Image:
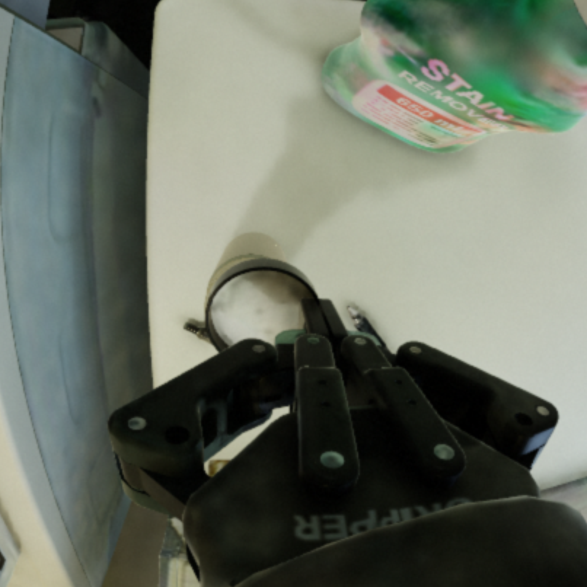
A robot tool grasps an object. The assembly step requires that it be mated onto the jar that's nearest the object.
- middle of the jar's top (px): (250, 311)
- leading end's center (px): (263, 309)
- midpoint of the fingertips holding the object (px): (314, 318)
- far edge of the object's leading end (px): (262, 357)
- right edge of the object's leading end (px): (318, 309)
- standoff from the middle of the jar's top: 2.8 mm
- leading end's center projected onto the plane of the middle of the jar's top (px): (263, 307)
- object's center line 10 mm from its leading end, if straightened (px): (263, 317)
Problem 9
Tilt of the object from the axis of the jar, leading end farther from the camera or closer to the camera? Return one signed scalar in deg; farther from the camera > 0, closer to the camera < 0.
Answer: -5
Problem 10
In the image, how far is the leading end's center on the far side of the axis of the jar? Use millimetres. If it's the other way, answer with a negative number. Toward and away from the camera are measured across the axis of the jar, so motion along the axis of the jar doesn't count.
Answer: -1.9
